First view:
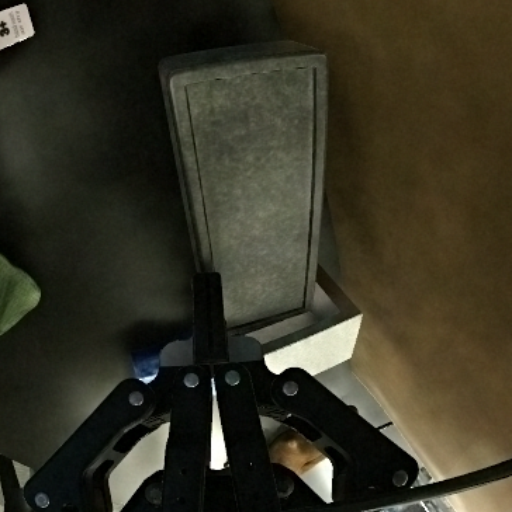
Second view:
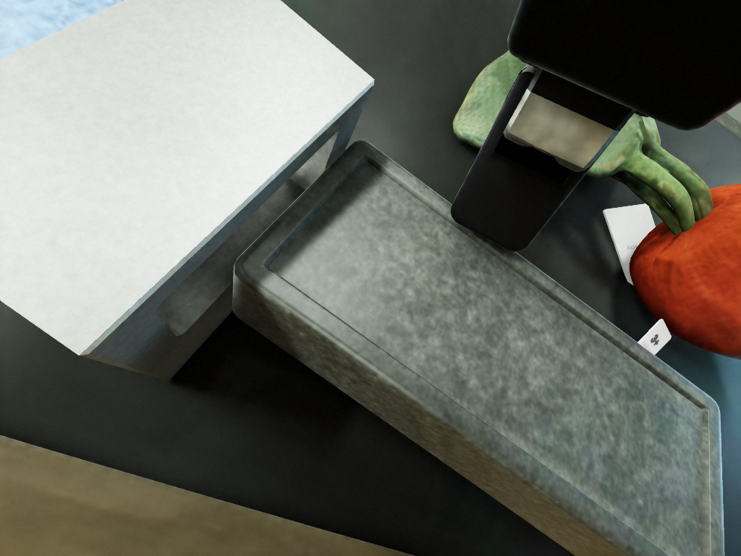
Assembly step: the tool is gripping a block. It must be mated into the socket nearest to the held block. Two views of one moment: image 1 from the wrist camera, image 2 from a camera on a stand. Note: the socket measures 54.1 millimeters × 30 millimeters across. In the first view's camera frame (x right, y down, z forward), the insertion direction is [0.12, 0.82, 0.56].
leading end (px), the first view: (256, 306)
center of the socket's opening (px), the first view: (283, 311)
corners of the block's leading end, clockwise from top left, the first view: (203, 300), (291, 276), (311, 312), (216, 340)
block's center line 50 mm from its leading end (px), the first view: (252, 234)
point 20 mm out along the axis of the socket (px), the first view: (284, 284)
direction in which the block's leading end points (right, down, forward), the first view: [0.12, 0.79, 0.61]
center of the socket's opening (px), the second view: (258, 235)
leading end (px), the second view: (294, 221)
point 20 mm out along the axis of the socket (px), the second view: (326, 288)
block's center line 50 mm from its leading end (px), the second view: (444, 329)
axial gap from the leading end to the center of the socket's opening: 2 mm
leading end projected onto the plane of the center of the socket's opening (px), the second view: (287, 216)
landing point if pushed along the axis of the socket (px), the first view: (256, 309)

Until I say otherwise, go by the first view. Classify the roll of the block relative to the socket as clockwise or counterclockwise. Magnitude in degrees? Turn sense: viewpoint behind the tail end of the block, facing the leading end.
clockwise, 5°

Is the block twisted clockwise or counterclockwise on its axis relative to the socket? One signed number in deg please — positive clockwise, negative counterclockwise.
5

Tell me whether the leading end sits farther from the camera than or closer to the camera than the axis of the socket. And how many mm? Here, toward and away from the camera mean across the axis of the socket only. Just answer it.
farther, 2 mm

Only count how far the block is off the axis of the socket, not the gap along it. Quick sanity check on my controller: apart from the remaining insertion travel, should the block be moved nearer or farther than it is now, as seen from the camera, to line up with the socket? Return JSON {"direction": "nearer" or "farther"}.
{"direction": "nearer"}

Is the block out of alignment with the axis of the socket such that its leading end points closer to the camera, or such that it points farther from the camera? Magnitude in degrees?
farther, 3°

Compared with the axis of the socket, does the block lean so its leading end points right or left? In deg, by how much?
0°

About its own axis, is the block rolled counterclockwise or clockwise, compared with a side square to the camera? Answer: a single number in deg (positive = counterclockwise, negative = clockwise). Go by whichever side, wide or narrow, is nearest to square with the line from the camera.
16

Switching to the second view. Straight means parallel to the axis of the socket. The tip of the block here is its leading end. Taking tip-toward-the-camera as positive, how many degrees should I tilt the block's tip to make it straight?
2 degrees

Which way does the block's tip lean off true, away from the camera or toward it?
Away
